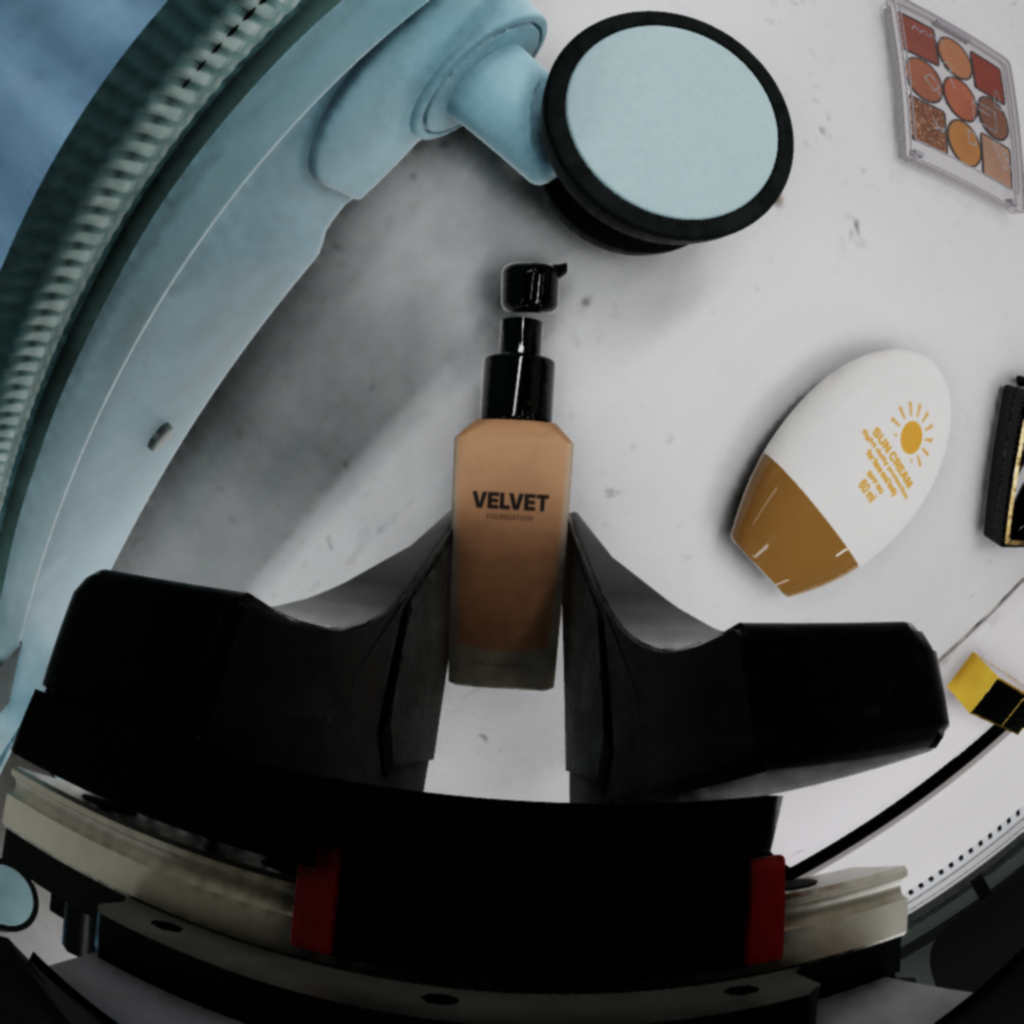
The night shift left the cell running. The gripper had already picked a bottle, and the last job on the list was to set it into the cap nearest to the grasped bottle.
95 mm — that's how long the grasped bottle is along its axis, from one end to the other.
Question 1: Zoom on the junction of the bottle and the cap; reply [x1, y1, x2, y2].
[420, 270, 620, 470]
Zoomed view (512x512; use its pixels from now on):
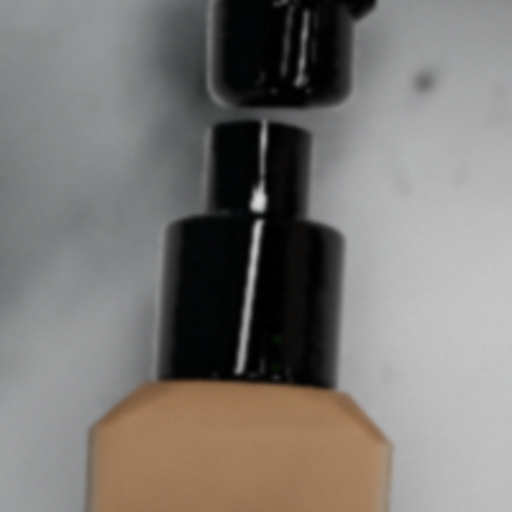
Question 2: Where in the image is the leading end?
[260, 134]
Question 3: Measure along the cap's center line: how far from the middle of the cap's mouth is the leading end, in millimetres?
2.9 mm
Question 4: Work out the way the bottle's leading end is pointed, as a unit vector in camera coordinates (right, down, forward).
[0.05, -0.99, -0.10]
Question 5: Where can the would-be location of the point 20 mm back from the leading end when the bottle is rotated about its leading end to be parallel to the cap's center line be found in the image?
[255, 322]
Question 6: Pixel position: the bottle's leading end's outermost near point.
[261, 120]
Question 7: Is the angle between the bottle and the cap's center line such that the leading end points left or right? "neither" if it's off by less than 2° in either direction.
neither
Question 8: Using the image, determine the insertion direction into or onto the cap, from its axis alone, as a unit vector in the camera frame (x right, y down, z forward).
[0.03, -0.93, -0.37]
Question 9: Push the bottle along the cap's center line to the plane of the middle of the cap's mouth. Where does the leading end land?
[261, 106]
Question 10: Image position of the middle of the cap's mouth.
[280, 107]
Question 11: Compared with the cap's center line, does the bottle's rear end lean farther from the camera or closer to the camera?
closer
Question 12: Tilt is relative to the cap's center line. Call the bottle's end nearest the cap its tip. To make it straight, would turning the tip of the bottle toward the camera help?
Yes
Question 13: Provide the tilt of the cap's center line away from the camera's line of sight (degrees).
90
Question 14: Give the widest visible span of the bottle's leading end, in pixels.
109
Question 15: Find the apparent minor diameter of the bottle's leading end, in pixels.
27
